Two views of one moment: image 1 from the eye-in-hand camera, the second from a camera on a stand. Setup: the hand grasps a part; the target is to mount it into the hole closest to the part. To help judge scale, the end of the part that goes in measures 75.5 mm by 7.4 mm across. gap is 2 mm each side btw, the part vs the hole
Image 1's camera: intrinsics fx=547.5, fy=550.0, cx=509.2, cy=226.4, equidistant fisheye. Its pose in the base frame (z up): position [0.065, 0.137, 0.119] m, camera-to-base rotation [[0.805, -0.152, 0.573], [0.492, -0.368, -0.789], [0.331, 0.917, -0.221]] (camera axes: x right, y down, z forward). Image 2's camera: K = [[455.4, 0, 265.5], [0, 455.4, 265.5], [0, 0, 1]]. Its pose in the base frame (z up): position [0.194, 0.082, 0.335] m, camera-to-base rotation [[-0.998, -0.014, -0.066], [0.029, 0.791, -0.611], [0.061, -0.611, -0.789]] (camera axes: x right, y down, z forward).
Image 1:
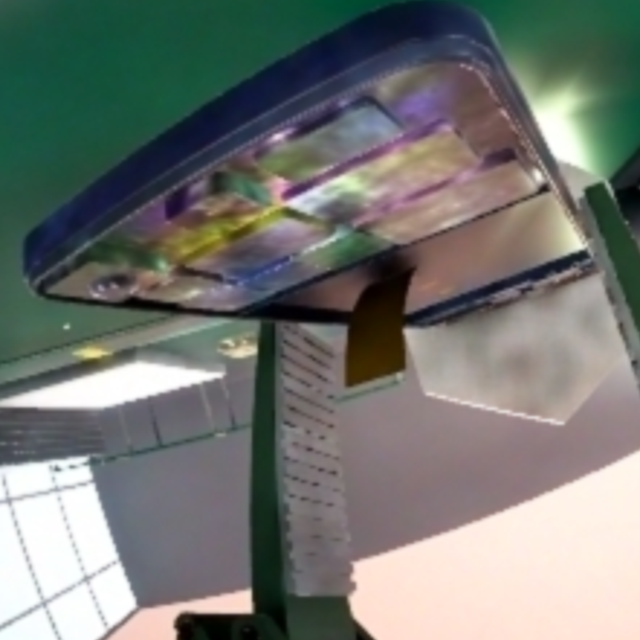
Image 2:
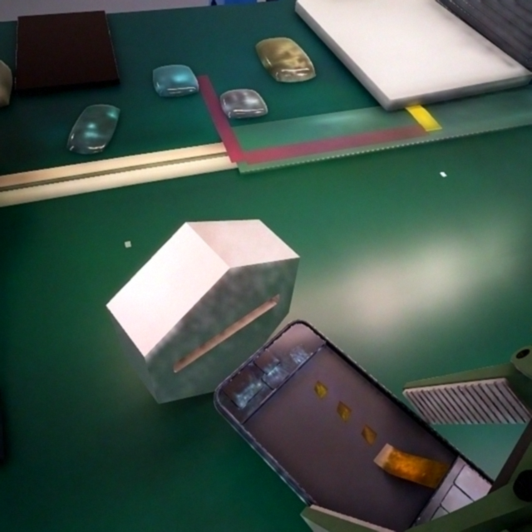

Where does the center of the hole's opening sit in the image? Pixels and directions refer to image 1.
(516, 288)

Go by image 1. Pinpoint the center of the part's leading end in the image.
(507, 290)

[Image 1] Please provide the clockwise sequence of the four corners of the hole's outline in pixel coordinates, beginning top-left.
(426, 305), (599, 244), (608, 269), (434, 330)

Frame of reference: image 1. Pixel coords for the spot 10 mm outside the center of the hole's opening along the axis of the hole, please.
(514, 286)

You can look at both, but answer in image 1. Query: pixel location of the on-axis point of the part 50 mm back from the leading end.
(470, 278)

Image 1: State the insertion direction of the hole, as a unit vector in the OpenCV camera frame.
[0.12, 0.19, 0.97]

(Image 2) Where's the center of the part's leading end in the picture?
(255, 353)

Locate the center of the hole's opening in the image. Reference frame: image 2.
(229, 331)

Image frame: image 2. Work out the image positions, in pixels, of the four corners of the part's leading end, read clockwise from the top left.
(212, 389), (294, 316), (292, 322), (212, 394)

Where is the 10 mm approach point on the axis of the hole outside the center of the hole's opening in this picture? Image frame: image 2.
(240, 343)

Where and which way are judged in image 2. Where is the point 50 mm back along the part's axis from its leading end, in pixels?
(321, 415)

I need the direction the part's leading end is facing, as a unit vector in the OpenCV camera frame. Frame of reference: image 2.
[-0.72, -0.59, 0.37]

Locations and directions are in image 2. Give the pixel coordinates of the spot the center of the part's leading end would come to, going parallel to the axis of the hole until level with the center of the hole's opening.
(232, 327)

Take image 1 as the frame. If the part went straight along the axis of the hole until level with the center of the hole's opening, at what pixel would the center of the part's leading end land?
(513, 294)

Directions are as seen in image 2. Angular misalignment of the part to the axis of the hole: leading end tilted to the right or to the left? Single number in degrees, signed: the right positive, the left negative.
-5

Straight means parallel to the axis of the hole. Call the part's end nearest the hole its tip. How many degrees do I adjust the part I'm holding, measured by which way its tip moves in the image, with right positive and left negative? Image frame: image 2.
5°

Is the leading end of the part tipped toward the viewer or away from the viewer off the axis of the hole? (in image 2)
toward

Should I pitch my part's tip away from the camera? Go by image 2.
Yes.

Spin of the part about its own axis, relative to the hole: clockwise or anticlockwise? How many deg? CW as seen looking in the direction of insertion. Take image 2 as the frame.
0°
